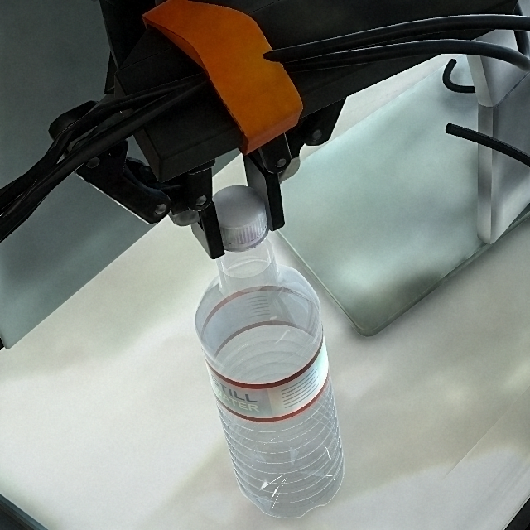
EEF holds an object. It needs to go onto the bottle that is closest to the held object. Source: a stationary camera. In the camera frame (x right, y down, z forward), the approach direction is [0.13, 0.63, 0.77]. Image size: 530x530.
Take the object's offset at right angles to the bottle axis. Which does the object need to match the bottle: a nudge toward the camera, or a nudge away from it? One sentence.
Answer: It needs a nudge toward the camera.
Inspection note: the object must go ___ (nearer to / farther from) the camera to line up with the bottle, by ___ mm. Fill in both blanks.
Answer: Nearer to, 2 mm
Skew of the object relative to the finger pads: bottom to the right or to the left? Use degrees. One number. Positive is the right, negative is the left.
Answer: 0
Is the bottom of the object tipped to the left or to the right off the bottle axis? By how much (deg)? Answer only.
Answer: left, 2°
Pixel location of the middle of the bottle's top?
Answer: [244, 255]
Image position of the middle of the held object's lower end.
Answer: [239, 229]
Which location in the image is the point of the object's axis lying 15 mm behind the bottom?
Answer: [236, 207]
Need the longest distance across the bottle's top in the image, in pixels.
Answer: 48 px
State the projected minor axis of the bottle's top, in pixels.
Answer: 36 px
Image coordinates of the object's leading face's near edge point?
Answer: [244, 252]
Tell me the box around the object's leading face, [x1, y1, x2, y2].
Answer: [209, 206, 270, 252]
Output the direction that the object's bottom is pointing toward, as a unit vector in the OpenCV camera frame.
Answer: [0.10, 0.62, 0.78]
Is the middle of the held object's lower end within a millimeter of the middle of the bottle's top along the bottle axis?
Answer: no
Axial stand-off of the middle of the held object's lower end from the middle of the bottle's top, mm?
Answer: 16 mm
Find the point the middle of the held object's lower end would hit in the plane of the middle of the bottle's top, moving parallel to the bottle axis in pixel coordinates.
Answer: [244, 251]
